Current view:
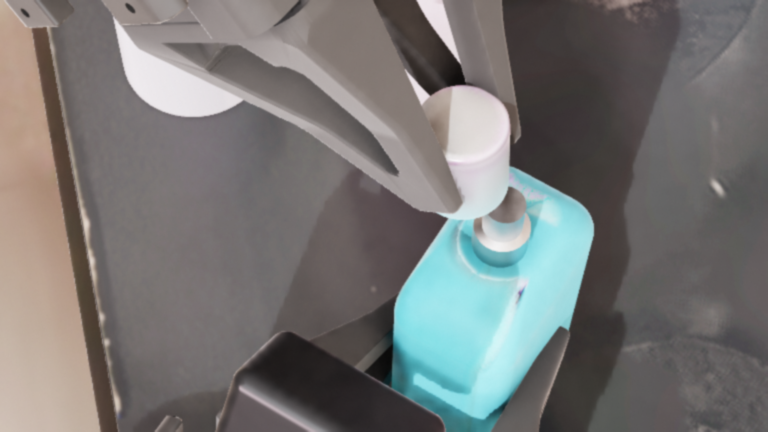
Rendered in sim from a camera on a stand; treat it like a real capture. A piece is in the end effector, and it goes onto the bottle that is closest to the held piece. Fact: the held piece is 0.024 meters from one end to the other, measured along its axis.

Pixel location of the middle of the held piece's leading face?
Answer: (463, 180)
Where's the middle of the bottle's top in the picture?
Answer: (505, 204)
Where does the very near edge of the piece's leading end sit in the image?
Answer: (457, 219)
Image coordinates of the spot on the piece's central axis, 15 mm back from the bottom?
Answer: (462, 145)
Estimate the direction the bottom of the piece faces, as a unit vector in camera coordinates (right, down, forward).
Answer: [0.04, 0.52, 0.86]
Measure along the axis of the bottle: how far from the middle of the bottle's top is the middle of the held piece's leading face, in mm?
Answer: 9 mm
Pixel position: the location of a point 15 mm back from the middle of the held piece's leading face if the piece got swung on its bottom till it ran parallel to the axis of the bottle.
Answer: (466, 149)
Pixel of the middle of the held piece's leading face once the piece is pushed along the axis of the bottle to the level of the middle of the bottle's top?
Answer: (461, 198)
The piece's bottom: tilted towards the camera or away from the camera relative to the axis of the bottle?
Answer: towards
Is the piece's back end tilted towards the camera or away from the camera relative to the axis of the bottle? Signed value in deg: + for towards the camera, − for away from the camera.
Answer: -4
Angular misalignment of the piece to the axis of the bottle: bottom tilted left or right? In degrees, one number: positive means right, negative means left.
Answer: 3
